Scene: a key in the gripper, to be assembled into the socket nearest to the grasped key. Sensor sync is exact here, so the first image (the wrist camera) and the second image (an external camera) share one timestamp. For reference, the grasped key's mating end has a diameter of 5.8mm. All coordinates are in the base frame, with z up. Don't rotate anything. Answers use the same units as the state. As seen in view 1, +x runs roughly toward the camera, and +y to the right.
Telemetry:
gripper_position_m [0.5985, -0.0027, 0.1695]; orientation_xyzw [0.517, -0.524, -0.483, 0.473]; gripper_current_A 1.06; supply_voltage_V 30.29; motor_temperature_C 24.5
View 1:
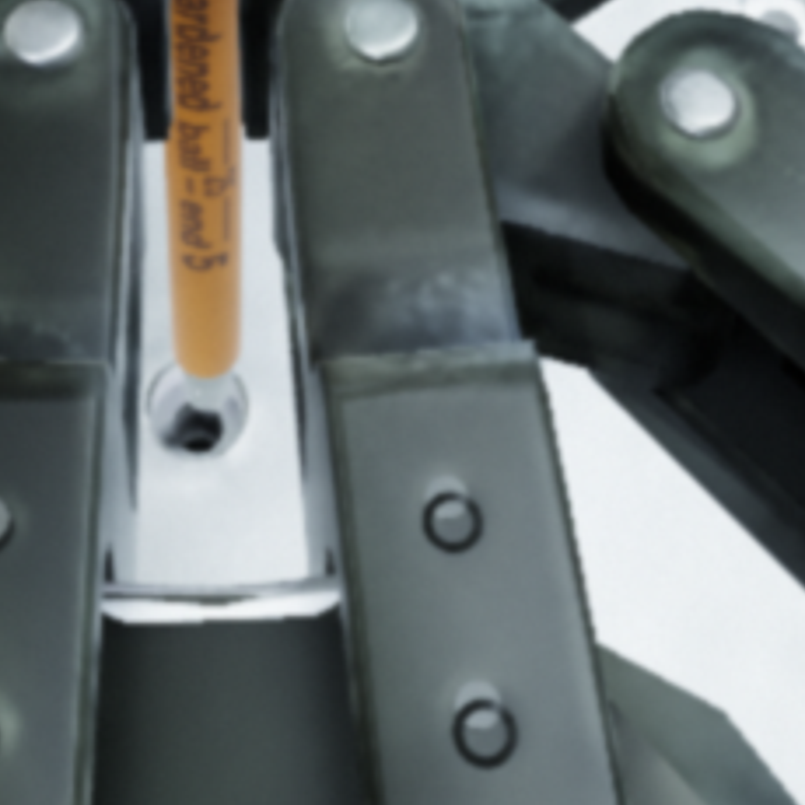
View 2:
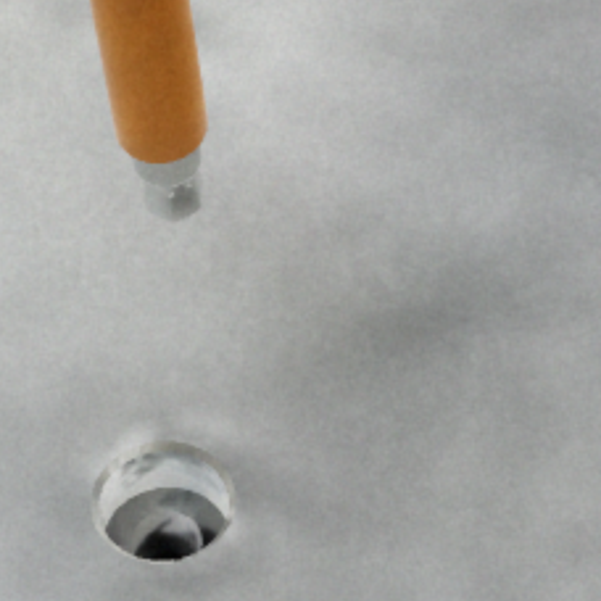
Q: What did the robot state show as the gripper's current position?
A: [0.5985, -0.0027, 0.1695]

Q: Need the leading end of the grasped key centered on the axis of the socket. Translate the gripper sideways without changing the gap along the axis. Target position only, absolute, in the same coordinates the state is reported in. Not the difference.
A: [0.5887, -0.0042, 0.1695]

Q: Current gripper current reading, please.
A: 1.06 A

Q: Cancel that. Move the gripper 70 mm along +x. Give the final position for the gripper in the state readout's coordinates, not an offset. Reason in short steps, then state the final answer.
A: Now at [0.5985, -0.0027, 0.1695]
Move by [0.0700, 0.0000, 0.0000]
x: 0.5985 + 0.0700 = 0.6685
y: -0.0027 + 0.0000 = -0.0027
z: 0.1695 + 0.0000 = 0.1695
=> [0.6685, -0.0027, 0.1695]
